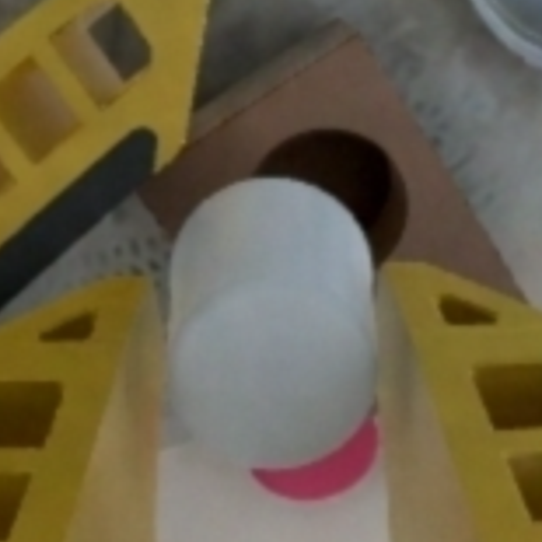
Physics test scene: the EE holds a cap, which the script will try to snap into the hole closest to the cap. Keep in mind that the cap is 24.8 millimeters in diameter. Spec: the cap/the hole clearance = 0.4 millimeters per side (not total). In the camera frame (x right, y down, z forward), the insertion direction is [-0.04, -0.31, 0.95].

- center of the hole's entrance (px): [326, 209]
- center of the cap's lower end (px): [270, 275]
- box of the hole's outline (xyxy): [244, 128, 408, 286]
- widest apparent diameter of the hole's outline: 165 px
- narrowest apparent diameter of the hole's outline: 157 px
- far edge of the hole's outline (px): [340, 285]
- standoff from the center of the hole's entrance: 30.6 mm
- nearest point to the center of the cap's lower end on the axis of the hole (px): [347, 277]
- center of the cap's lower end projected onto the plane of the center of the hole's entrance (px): [265, 207]
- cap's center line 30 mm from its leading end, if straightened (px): [280, 385]
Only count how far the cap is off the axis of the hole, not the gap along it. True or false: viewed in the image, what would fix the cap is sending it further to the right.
True
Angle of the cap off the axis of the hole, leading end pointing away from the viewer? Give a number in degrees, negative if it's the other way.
1.1
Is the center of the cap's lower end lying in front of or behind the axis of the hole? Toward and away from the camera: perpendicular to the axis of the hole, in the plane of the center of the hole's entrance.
in front
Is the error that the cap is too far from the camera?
No
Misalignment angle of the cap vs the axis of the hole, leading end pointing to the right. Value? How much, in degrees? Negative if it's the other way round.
1.2
